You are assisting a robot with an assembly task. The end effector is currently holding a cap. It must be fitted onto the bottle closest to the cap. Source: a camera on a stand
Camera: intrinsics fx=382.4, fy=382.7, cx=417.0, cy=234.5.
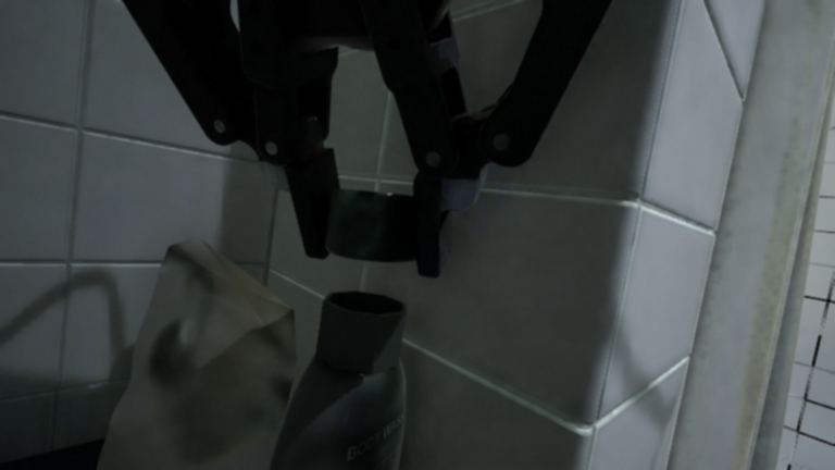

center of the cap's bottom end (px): (374, 255)
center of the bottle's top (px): (366, 301)
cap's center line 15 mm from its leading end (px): (378, 215)
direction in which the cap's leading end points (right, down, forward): [-0.10, 0.99, 0.06]
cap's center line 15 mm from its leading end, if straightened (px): (380, 215)
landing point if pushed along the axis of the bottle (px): (368, 299)
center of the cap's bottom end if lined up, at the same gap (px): (372, 256)

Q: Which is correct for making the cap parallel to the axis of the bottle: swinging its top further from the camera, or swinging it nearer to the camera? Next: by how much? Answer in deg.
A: nearer, 1°

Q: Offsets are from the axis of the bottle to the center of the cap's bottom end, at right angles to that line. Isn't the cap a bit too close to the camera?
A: No

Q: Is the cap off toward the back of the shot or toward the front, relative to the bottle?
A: Toward the back
